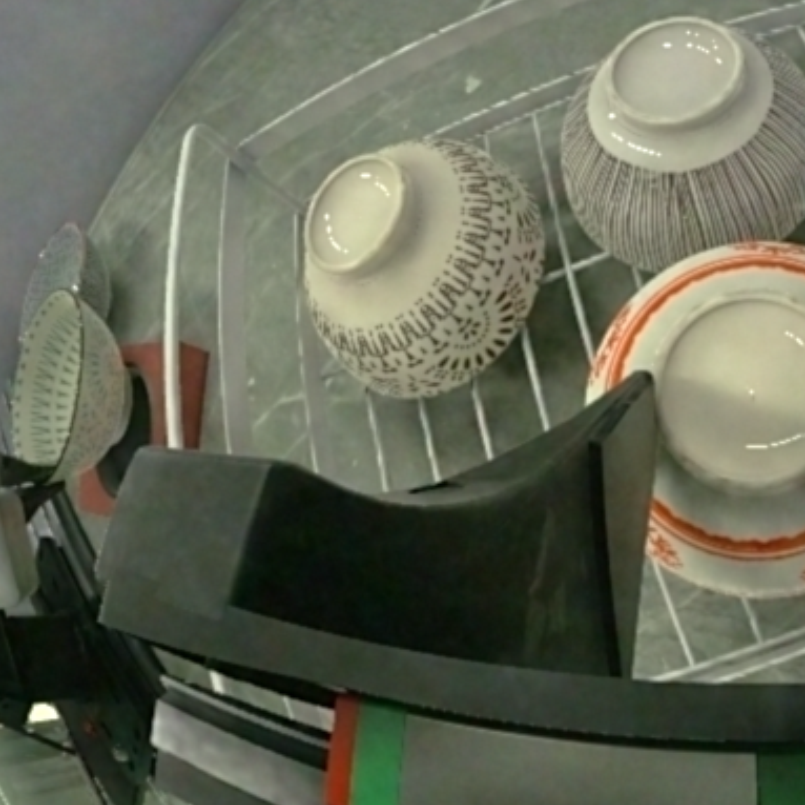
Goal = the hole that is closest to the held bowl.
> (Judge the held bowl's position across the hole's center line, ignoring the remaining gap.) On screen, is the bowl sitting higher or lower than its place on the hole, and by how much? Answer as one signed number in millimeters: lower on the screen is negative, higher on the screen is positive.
+15 mm
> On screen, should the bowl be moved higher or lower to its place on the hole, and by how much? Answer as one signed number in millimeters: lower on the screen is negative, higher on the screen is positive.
-15 mm
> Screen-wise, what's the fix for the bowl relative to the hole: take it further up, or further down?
Take it further down on the screen.
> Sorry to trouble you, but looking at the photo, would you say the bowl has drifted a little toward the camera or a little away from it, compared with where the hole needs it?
away
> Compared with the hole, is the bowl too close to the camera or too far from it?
Too far
